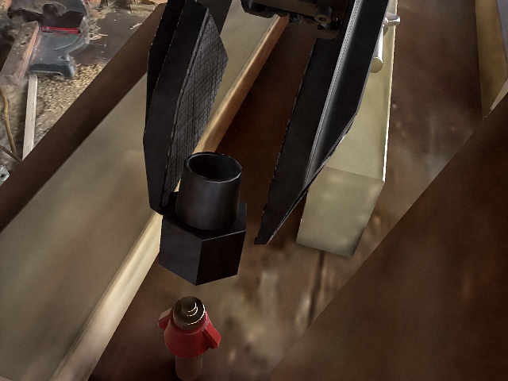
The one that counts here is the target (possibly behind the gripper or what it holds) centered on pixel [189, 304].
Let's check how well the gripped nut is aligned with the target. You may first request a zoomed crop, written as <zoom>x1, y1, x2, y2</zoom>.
<zoom>80, 140, 310, 370</zoom>
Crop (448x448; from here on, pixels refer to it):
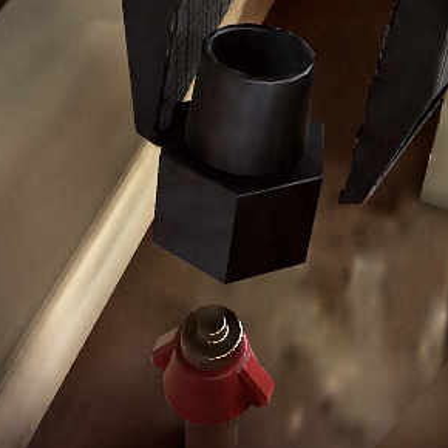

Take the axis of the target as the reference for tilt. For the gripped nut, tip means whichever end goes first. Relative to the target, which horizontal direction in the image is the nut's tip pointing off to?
Left

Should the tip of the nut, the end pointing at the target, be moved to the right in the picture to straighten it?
Yes

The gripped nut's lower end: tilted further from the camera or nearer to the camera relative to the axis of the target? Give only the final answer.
Nearer

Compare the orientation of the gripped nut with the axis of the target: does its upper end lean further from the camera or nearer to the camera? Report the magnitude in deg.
Further, 13 degrees

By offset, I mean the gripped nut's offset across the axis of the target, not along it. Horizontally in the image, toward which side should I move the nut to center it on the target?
The left.

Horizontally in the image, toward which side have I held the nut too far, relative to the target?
The right.

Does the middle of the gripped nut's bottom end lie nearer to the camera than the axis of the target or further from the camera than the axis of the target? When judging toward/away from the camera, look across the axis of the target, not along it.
Nearer

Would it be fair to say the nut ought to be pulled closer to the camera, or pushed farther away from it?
pushed

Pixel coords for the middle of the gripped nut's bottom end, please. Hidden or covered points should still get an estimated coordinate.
(233, 225)

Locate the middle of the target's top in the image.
(212, 321)

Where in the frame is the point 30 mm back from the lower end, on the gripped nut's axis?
(259, 49)

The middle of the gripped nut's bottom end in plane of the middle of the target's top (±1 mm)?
No

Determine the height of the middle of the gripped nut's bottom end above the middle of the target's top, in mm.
31.8 mm

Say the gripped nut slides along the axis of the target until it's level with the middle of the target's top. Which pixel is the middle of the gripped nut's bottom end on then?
(229, 334)
